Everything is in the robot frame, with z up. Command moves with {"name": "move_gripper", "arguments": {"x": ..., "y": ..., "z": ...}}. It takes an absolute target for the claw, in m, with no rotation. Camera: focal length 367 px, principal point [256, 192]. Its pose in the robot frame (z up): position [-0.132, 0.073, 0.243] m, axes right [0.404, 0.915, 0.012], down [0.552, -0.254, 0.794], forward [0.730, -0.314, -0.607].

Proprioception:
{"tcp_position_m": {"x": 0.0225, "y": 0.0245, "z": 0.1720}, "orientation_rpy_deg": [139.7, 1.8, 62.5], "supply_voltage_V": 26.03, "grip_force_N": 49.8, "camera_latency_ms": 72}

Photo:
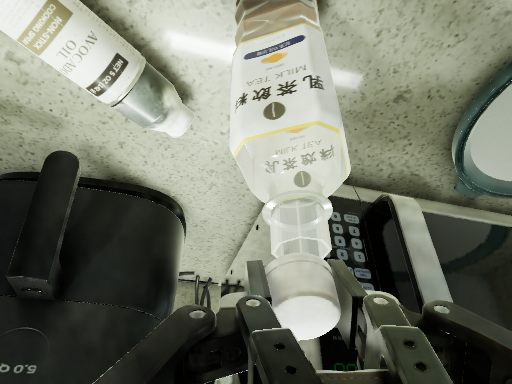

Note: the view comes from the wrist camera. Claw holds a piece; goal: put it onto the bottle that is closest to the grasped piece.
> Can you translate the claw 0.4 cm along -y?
{"name": "move_gripper", "arguments": {"x": 0.0225, "y": 0.0205, "z": 0.1720}}
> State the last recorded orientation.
[139.7, 1.8, 62.5]
